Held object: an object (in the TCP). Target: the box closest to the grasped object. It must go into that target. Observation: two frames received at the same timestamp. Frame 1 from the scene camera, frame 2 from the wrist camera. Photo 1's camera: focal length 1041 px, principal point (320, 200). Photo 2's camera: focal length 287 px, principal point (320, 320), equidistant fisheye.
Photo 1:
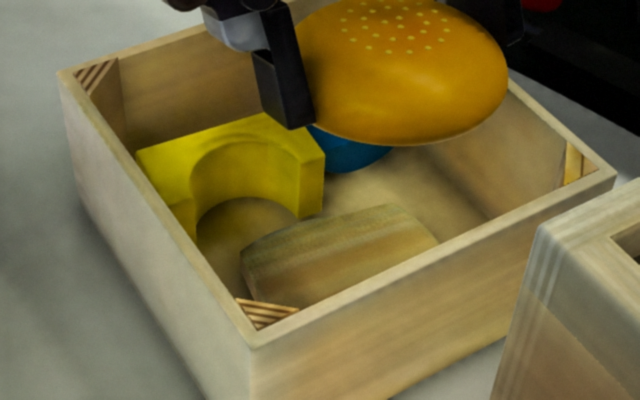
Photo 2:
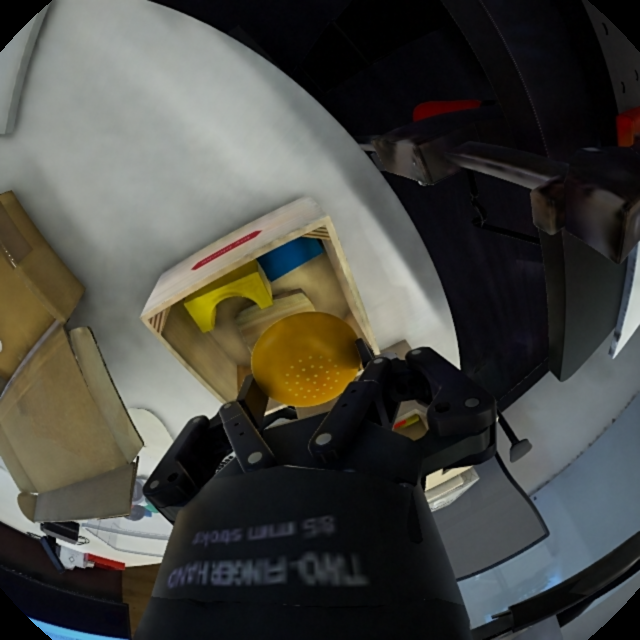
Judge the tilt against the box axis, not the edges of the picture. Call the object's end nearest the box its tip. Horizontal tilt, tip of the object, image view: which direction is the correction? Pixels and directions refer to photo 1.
Left
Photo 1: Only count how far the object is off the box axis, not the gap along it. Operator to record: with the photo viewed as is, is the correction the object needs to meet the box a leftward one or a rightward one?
Leftward
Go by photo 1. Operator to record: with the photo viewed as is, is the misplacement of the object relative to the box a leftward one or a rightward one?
Rightward
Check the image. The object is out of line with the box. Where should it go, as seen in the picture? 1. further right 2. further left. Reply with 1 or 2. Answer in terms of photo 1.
2
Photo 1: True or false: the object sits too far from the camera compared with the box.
True
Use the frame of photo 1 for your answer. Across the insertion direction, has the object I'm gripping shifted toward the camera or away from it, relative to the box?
It has shifted away from the camera.
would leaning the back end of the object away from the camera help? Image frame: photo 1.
no
